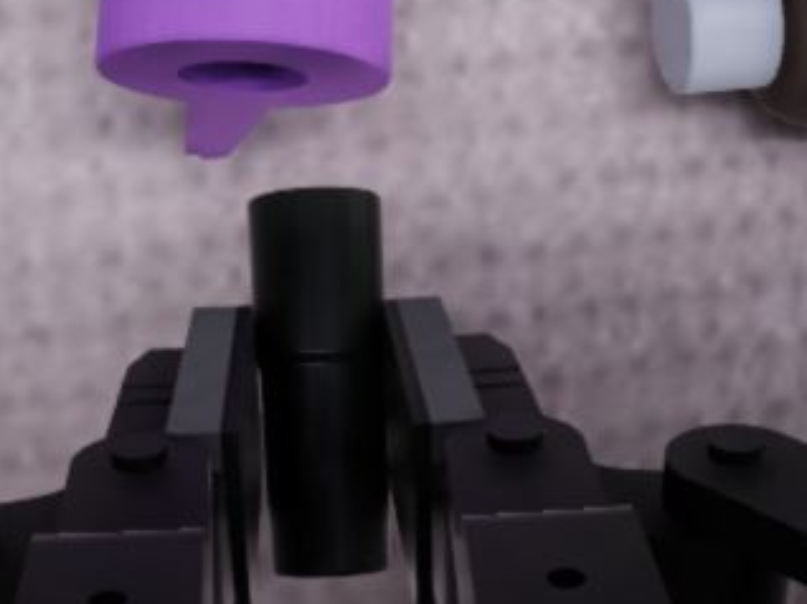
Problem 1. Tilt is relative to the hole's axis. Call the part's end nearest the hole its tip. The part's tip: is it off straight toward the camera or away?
Away, by 3°.
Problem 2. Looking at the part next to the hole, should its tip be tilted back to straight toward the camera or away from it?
Its tip should be tilted back toward the camera.
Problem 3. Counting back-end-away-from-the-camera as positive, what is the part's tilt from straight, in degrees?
-3 degrees
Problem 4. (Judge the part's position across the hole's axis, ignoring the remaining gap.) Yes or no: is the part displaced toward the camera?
Yes
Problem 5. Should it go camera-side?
No.
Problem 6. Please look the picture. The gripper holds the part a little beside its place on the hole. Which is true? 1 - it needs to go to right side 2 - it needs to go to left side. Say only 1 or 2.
2
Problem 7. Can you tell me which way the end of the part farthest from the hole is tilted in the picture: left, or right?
Right
